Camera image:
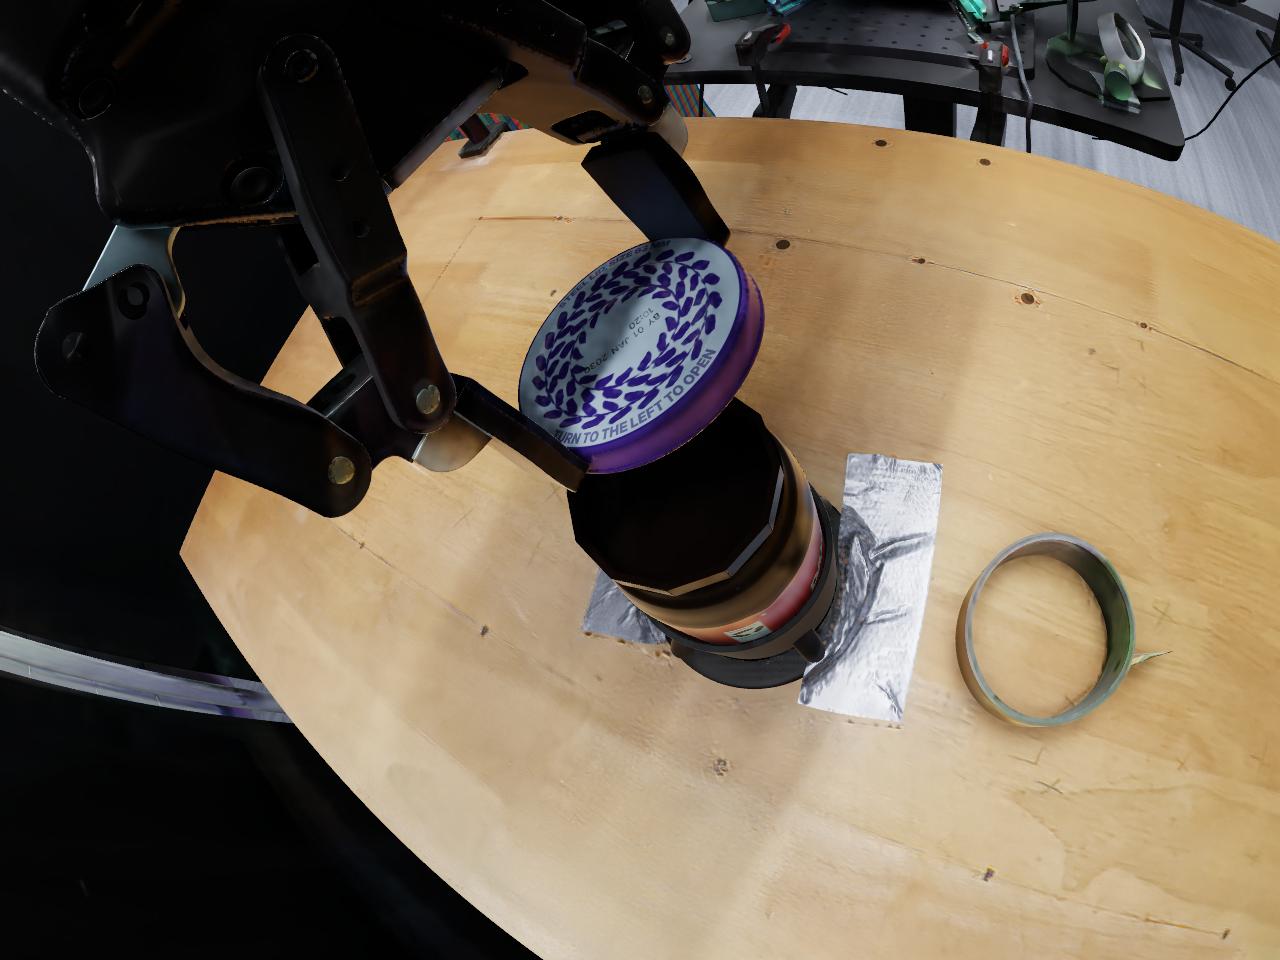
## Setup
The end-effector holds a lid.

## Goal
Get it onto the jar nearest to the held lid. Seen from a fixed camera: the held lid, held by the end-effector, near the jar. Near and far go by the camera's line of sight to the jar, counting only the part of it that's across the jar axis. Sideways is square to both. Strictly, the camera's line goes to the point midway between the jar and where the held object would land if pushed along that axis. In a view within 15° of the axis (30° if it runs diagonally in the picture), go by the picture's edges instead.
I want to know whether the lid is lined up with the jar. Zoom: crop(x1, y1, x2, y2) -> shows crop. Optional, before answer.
crop(430, 190, 920, 680)
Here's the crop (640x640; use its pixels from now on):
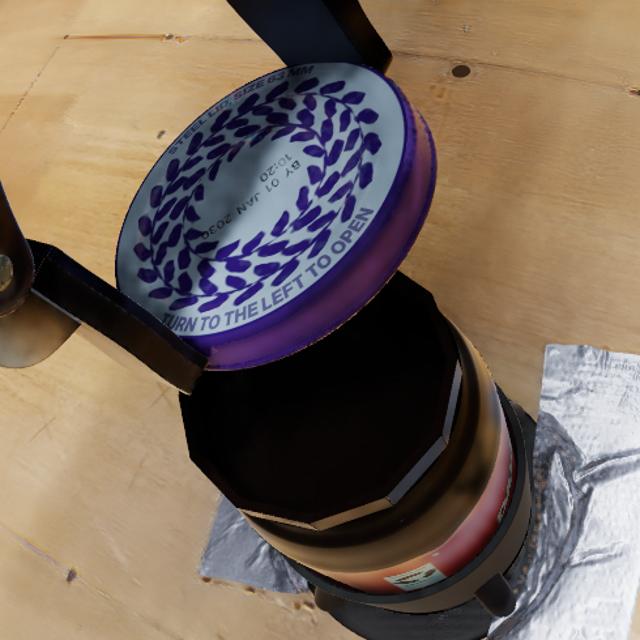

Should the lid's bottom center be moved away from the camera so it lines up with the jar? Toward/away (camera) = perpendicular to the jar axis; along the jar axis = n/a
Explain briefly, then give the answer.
Bottom at [274, 213], jar at [309, 377]
Gap along the axis ≈ 25.6 mm
Pushed straight on, it lands at [316, 279]
Its miss has a component of 75.3 px away from the camera
Scale that way ≈ 4.02 px/mm
Offset = 75.3 / 4.02 = 18.7 mm
Answer: no

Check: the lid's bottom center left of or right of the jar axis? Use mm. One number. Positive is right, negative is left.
13.3

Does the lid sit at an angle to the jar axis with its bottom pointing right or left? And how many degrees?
right, 7°

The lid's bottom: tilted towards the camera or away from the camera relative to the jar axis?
towards

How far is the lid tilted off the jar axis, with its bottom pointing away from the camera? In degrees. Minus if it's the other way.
-11
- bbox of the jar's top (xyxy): [179, 252, 453, 520]
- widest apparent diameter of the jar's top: 290 px
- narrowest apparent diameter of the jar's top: 253 px
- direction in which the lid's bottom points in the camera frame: [0.54, 0.43, 0.73]
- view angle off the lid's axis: 52°
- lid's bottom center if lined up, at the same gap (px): [263, 322]
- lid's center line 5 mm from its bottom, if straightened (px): [264, 198]
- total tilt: 13°
